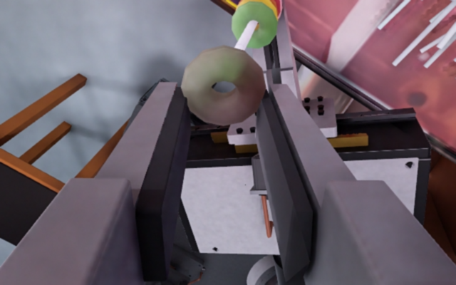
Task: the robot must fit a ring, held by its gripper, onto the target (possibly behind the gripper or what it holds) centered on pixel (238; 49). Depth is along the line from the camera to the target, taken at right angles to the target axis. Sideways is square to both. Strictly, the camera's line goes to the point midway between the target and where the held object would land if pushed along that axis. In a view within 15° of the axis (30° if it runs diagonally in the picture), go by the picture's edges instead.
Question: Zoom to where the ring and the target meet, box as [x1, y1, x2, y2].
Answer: [150, 0, 310, 160]
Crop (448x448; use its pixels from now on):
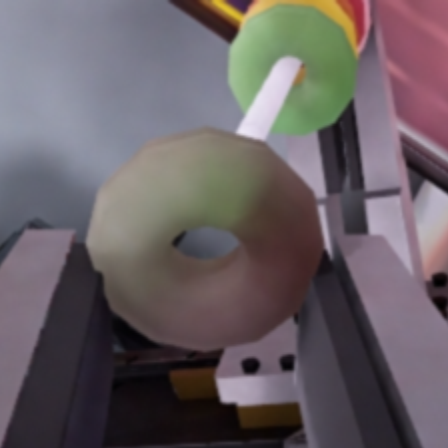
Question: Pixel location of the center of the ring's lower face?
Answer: [205, 218]
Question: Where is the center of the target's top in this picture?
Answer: [248, 138]
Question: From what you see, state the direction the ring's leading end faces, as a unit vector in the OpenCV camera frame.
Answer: [-0.02, -0.67, 0.75]
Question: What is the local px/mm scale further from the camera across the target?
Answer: 8.6
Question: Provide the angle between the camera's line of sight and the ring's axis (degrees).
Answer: 31°
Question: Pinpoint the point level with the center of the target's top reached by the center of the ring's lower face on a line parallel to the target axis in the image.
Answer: [273, 99]
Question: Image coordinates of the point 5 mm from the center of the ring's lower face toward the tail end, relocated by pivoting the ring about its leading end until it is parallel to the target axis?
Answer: [191, 242]
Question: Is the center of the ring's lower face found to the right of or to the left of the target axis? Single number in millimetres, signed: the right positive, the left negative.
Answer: 0.3
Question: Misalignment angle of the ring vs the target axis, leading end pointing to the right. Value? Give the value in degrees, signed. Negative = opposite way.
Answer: -15
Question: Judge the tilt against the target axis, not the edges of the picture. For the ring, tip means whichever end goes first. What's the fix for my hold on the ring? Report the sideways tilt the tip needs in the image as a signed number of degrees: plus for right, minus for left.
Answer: 15°
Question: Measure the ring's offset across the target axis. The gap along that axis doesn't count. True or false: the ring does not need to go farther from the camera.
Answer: False
